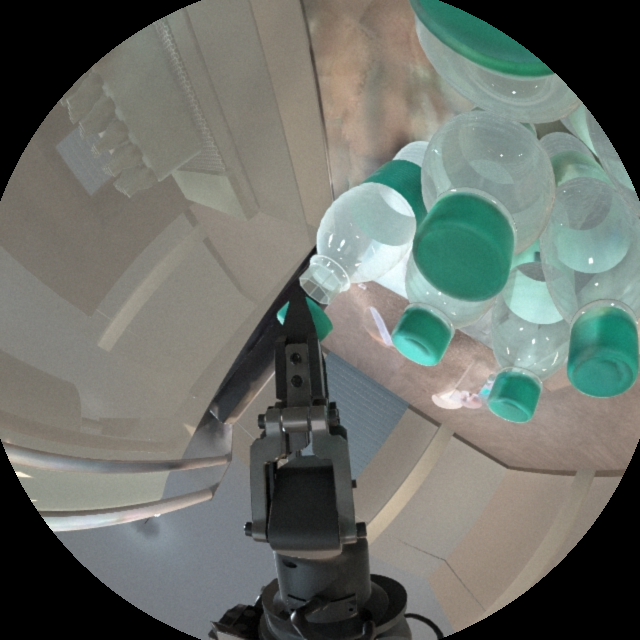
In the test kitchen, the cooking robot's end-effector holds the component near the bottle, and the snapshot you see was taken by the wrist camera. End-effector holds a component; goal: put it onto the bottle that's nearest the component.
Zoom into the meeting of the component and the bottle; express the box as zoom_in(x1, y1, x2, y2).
zoom_in(270, 240, 380, 350)
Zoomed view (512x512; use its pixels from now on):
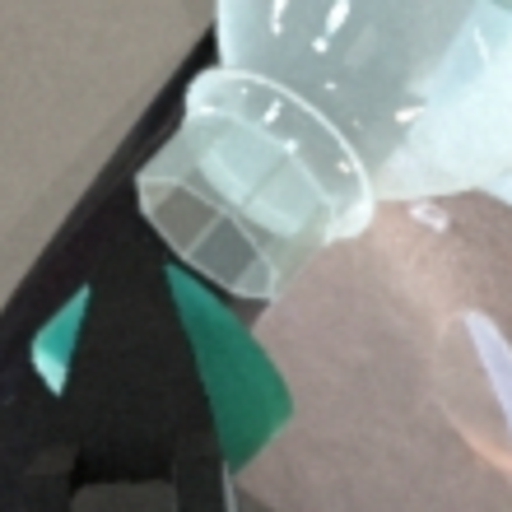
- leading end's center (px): [206, 336]
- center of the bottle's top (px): [206, 239]
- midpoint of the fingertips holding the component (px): [150, 300]
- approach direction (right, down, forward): [0.60, -0.75, 0.28]
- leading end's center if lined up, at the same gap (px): [152, 301]
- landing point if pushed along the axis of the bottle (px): [260, 271]
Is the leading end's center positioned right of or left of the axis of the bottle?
right
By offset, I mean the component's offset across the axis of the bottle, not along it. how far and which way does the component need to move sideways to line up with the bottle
8 mm left
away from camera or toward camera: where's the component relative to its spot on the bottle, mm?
toward camera, 4 mm
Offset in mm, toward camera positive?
4 mm
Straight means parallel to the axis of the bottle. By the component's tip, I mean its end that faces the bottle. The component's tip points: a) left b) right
b
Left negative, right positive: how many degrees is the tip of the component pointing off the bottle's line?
5°
